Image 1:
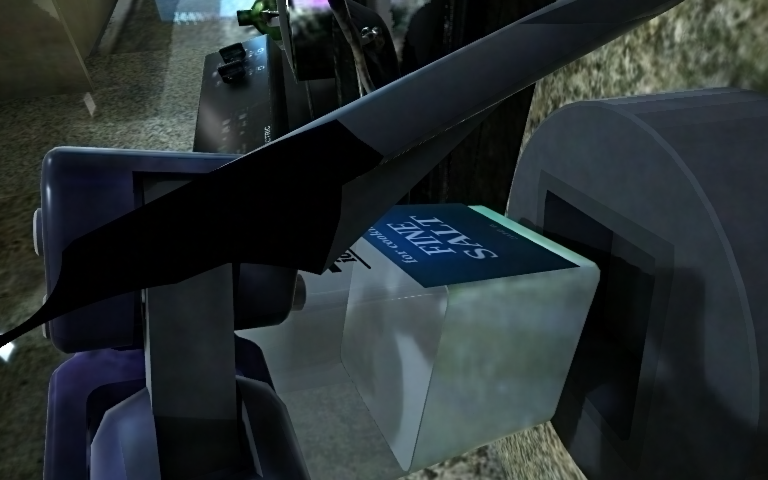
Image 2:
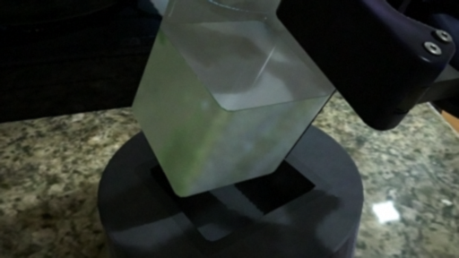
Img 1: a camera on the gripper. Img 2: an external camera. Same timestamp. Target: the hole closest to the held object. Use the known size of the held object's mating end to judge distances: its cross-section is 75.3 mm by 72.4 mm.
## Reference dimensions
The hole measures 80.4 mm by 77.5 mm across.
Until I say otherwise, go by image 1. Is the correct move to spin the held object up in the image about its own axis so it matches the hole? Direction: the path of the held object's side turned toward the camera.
yes
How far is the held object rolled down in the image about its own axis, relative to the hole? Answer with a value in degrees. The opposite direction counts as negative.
2
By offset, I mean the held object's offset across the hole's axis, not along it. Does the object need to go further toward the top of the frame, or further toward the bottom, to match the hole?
Further toward the bottom
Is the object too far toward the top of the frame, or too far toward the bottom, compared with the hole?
Too far toward the top
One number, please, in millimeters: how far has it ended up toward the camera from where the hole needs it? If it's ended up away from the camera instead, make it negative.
-19.7 mm
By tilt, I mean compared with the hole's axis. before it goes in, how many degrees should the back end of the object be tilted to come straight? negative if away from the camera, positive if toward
-24°
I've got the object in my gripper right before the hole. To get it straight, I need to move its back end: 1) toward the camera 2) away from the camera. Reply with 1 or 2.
2
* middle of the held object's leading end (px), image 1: (515, 306)
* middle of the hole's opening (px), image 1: (583, 306)
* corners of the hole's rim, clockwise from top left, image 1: (545, 188), (658, 259), (627, 448), (536, 335)
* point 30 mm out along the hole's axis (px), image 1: (515, 317)
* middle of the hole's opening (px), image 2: (230, 178)
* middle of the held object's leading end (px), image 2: (203, 140)
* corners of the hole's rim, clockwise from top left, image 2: (146, 169), (245, 127), (318, 186), (210, 244)
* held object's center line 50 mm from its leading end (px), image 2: (232, 85)
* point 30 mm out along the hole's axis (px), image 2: (229, 141)
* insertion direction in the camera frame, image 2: [0.02, 0.81, 0.59]
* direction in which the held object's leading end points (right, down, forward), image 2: [-0.36, 0.64, 0.68]
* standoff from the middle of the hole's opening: 21.6 mm
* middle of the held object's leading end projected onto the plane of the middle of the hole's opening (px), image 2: (204, 166)
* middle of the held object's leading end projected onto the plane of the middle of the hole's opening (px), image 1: (559, 299)
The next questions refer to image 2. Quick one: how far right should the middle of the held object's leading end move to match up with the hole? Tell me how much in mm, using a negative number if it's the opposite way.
16.1
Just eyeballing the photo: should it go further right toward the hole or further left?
It should go further right.
